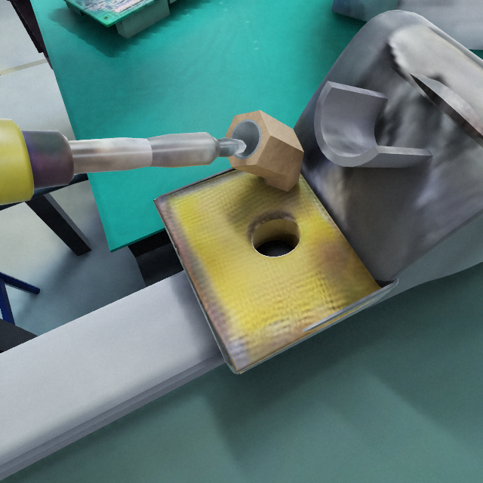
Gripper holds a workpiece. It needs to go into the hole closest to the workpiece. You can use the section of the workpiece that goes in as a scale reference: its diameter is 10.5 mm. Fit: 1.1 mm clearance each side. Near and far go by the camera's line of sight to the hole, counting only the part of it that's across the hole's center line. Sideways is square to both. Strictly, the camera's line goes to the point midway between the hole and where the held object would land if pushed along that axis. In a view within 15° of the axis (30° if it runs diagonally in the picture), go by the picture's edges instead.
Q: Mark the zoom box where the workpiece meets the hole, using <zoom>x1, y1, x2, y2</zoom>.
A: <zoom>140, 40, 290, 190</zoom>
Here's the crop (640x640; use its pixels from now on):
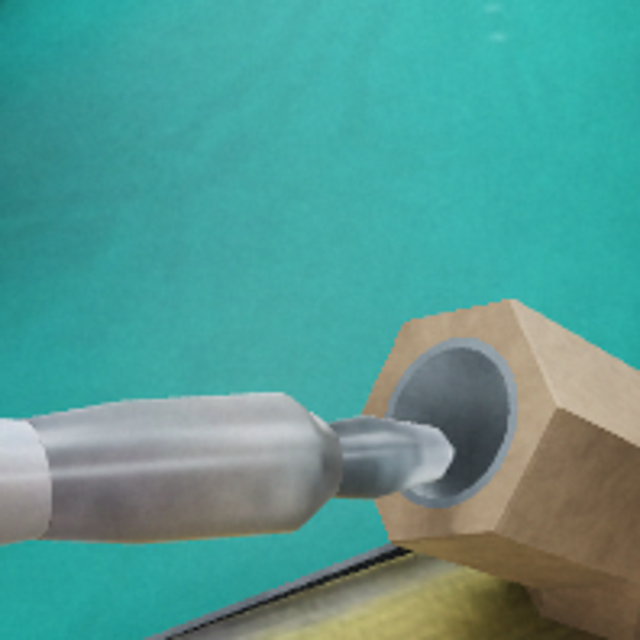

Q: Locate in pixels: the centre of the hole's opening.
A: (447, 423)

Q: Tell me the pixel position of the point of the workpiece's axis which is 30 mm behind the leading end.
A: (119, 474)

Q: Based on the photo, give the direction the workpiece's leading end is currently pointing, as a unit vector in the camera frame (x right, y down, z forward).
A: [0.81, -0.21, 0.55]

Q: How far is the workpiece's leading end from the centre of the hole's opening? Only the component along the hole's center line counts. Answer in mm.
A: 1.1 mm

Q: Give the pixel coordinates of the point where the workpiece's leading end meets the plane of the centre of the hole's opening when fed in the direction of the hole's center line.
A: (460, 455)

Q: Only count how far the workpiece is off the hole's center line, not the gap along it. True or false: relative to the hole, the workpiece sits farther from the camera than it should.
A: False

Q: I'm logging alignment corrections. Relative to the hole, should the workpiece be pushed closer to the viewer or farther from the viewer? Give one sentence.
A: It should be pushed farther from the viewer.

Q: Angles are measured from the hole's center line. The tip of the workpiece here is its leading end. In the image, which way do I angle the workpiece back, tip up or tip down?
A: Tip down

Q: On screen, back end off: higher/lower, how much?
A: Lower, 20°

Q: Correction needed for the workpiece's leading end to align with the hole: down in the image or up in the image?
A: up

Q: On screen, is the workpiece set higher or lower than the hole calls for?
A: lower

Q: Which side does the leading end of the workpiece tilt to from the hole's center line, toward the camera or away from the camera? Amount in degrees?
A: toward, 10°

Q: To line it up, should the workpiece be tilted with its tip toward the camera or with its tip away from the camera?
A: Tilt it 10° with its tip away from the camera.
